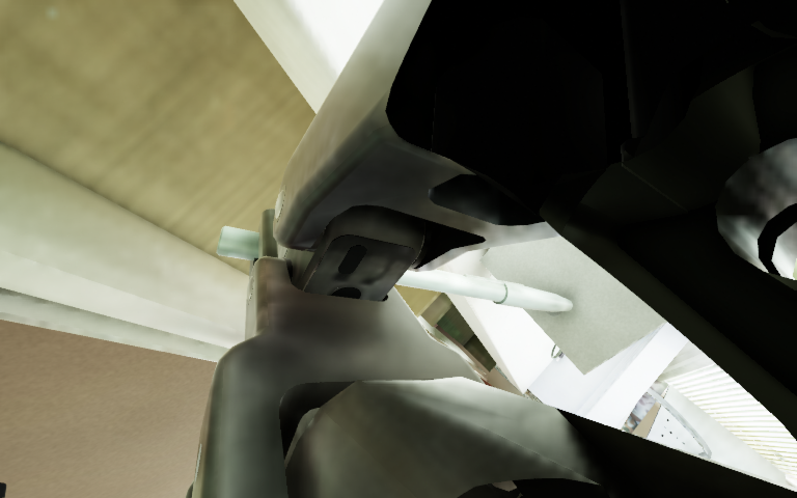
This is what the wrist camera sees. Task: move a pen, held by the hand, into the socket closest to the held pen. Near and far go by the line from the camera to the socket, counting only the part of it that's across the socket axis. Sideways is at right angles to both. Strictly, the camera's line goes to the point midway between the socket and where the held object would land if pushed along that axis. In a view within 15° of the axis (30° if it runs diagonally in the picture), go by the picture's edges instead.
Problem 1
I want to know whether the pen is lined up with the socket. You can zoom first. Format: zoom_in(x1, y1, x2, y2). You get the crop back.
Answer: zoom_in(510, 260, 620, 370)
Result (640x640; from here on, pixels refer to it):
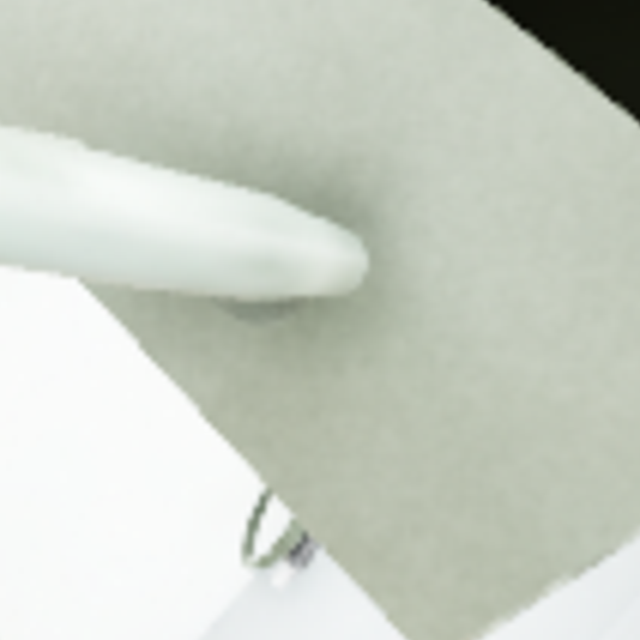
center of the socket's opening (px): [254, 267]
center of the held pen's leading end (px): [333, 261]
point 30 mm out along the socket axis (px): [129, 324]
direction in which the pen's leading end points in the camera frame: [0.86, 0.20, 0.47]
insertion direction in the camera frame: [0.70, -0.02, 0.71]
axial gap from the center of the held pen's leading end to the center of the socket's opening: 0.2 cm
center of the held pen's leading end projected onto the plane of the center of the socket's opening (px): [340, 258]
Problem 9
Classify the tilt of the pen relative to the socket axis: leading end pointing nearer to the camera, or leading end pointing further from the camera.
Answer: nearer
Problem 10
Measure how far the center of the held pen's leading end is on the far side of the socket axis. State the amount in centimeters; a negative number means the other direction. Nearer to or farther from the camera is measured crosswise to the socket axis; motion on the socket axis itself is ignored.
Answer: -0.7
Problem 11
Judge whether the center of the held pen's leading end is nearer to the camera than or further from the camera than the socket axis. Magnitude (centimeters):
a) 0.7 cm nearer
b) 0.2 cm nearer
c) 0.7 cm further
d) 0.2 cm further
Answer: a
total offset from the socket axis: 0.7 cm
